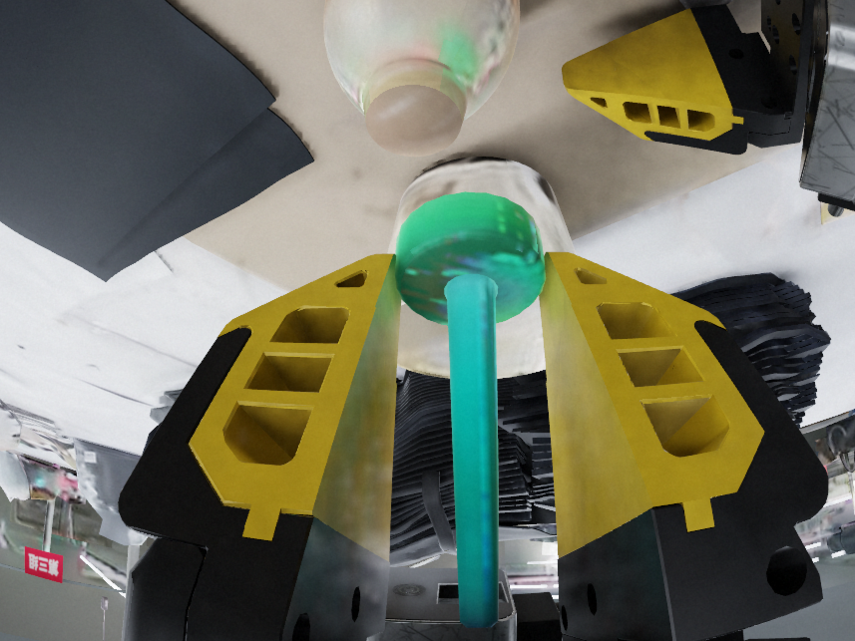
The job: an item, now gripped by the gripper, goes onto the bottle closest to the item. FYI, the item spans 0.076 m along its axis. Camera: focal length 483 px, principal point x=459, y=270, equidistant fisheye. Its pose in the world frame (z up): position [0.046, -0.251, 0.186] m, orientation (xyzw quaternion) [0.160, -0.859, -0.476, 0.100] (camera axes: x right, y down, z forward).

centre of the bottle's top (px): x=413, y=123
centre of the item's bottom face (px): x=468, y=244
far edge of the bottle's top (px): x=414, y=157
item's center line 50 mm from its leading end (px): x=479, y=468
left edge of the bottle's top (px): x=364, y=123
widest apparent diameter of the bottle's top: 98 px
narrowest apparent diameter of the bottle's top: 73 px
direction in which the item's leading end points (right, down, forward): [-0.02, -0.76, 0.65]
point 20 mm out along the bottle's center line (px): x=409, y=181
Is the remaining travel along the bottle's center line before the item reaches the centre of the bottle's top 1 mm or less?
no
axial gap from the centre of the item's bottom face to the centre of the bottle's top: 31 mm
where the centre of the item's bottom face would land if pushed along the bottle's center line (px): x=465, y=146
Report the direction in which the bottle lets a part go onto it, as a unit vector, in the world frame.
[0.00, 0.00, -1.00]
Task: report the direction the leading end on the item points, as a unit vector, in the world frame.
[-0.05, 0.14, -0.99]
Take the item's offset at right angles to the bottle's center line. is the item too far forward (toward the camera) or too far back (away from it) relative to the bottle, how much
too far back, 8 mm
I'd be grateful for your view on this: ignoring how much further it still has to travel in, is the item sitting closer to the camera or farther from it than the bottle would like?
farther
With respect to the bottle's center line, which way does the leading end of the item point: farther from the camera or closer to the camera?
farther
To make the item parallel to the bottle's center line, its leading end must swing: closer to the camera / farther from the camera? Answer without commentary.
closer
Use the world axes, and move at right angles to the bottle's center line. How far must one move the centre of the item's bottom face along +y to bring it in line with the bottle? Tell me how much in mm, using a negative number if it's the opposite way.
-3
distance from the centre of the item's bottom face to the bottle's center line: 16 mm
